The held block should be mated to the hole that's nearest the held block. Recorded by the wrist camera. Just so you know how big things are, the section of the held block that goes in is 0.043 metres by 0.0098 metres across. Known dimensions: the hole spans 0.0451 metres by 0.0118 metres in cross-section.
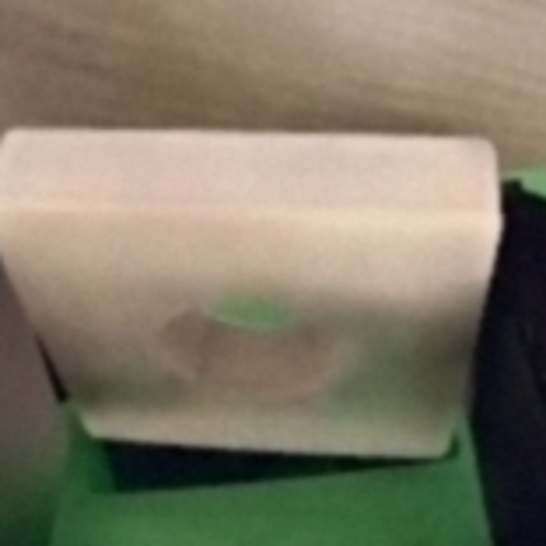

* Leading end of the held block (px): (267, 417)
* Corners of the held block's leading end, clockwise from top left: (102, 370), (447, 388), (447, 461), (86, 440)
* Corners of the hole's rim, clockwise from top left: (92, 423), (442, 387), (462, 457), (85, 495)
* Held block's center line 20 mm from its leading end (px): (253, 329)
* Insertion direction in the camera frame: [0.11, 0.84, 0.53]
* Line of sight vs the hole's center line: 41°
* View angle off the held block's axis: 27°
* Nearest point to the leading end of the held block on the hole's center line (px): (267, 419)
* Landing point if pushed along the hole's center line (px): (270, 441)
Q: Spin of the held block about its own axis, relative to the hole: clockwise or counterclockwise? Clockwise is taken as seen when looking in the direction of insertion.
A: Clockwise
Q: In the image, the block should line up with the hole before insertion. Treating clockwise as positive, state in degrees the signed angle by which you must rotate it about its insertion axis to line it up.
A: -10°
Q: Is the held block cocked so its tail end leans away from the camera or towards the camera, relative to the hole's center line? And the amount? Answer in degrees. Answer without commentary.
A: 16° towards
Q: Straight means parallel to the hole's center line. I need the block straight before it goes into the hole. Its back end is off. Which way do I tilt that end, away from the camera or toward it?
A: Away from the camera.
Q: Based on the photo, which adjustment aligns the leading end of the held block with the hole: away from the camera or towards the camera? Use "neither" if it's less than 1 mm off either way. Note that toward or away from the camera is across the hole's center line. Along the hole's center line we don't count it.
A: neither
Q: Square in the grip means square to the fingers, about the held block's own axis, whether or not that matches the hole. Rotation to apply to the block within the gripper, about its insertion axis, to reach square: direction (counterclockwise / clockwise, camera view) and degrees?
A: counterclockwise, 10°
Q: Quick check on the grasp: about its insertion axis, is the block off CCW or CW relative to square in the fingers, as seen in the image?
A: CW
